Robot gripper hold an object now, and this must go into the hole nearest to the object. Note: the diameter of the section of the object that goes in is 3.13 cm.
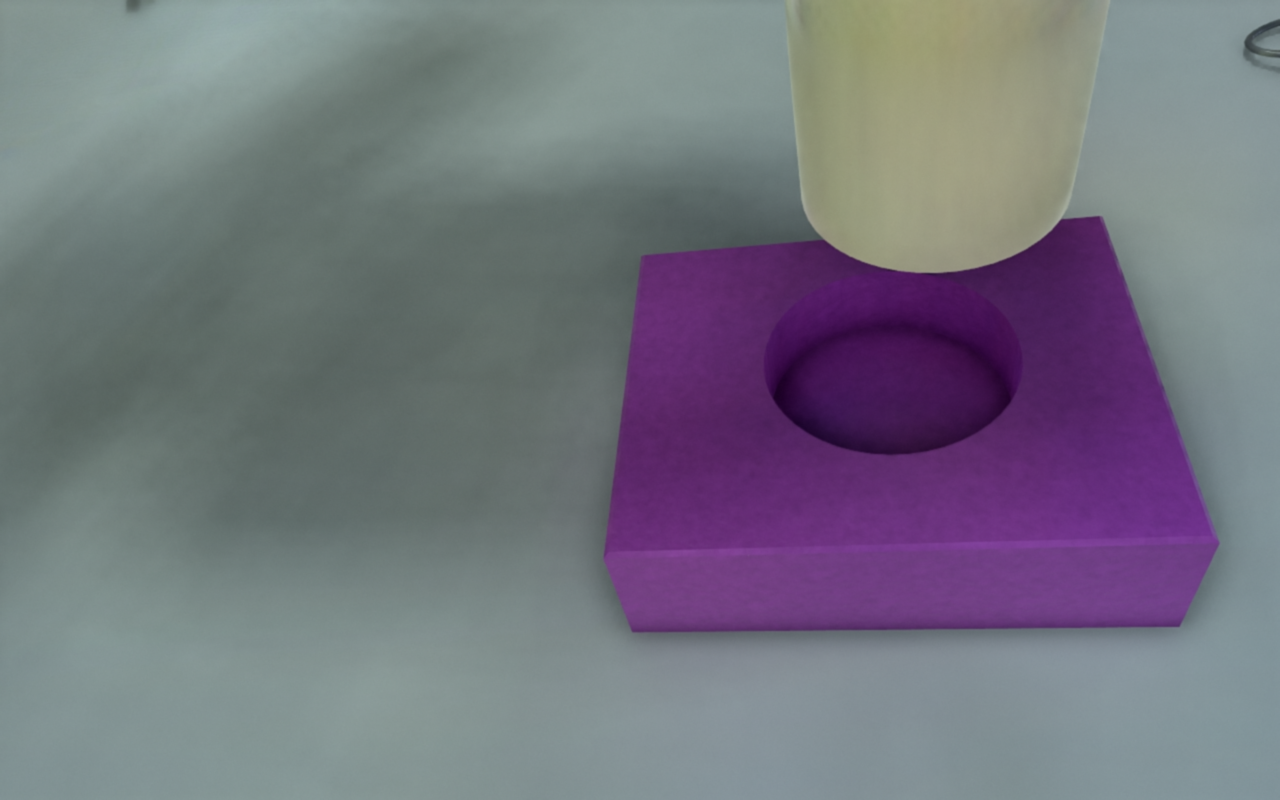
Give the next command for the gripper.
Move the object 4.7 mm to the left and 2.9 mm toward the viewer. Then push it straight in.
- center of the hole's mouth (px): (888, 355)
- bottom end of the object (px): (931, 201)
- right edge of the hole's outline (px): (1022, 358)
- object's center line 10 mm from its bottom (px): (935, 131)
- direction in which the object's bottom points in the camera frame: [0.18, 0.65, 0.74]
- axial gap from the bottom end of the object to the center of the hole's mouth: 24.4 mm
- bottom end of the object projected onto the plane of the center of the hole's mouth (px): (924, 341)
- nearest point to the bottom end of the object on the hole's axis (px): (890, 217)
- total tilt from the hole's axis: 0°
